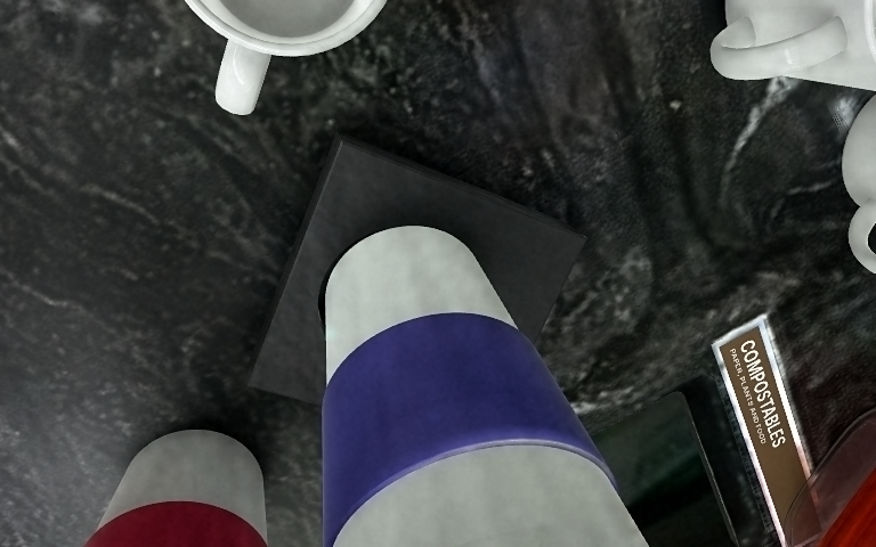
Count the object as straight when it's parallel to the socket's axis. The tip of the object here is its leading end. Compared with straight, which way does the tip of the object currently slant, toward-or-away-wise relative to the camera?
Toward the camera

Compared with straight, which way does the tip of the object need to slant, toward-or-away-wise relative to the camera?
Away from the camera

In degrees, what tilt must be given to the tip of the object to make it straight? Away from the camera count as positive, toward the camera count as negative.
+16°

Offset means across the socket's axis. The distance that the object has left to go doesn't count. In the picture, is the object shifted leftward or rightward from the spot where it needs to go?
It's shifted rightward.

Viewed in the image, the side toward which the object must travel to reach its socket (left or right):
Left

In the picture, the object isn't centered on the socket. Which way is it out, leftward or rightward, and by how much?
Rightward, 5 mm

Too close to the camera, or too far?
Too close.
